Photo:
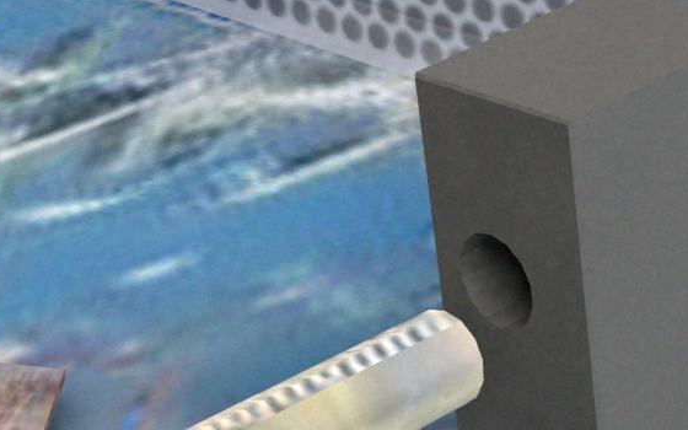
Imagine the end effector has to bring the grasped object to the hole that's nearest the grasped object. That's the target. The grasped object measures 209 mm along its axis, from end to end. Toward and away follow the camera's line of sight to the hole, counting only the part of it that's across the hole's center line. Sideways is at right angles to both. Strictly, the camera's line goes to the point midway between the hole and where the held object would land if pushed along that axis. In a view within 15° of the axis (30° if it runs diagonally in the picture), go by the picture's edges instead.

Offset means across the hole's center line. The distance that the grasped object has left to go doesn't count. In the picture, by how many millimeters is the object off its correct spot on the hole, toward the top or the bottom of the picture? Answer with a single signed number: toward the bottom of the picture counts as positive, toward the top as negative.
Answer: +8 mm
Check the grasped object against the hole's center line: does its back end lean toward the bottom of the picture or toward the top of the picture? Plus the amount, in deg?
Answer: Up, 1°
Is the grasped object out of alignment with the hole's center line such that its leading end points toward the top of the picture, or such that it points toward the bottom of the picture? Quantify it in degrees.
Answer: Down, 1°
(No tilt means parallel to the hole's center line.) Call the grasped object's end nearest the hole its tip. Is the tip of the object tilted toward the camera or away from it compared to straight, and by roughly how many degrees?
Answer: Away from the camera, 9°
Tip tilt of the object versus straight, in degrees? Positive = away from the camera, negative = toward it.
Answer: +9°
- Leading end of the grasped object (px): [447, 356]
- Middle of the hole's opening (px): [495, 282]
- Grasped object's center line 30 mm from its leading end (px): [333, 415]
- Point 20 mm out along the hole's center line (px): [415, 324]
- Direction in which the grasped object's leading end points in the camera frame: [0.66, -0.27, 0.70]
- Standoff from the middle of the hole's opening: 15 mm
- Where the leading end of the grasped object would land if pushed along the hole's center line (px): [508, 324]
